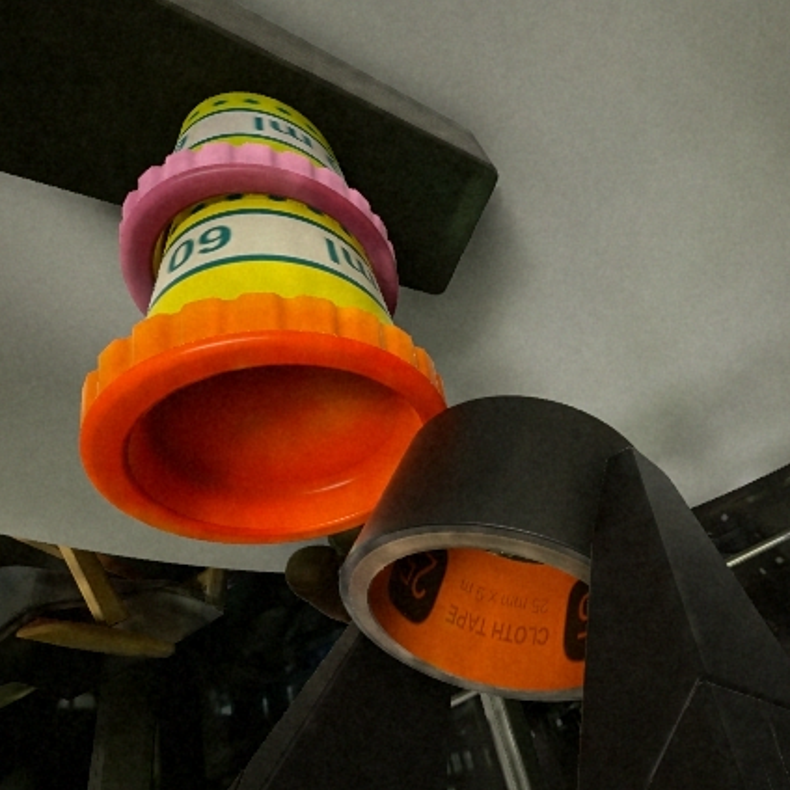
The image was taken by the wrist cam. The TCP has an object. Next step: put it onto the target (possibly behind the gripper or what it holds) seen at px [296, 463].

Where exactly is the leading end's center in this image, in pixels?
(528, 500)
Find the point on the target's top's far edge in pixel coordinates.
(340, 535)
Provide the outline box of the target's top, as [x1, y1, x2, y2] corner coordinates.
[79, 340, 452, 546]
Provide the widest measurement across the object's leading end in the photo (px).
257
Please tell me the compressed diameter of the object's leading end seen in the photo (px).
177
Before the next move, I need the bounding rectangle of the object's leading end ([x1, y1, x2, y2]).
[404, 393, 658, 575]
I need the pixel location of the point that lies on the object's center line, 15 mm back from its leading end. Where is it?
(510, 570)
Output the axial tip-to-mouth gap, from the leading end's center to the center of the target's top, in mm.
12
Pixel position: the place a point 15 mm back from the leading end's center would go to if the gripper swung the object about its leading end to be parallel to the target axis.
(559, 575)
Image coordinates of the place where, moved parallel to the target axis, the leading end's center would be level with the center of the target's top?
(506, 447)
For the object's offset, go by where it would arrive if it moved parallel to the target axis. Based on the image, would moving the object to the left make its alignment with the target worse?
No
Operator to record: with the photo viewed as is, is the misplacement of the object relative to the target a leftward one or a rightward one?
Rightward
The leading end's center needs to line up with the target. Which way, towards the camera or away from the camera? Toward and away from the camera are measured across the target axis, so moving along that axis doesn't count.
Towards
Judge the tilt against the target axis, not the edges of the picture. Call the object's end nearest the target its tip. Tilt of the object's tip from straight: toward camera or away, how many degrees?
Away, 13°
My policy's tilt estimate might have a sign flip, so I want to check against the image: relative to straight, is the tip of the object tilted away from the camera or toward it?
The tip is tilted away from the camera.
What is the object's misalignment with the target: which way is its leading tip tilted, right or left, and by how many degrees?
Right, 30 degrees
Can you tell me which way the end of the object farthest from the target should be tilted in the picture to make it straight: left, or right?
Right
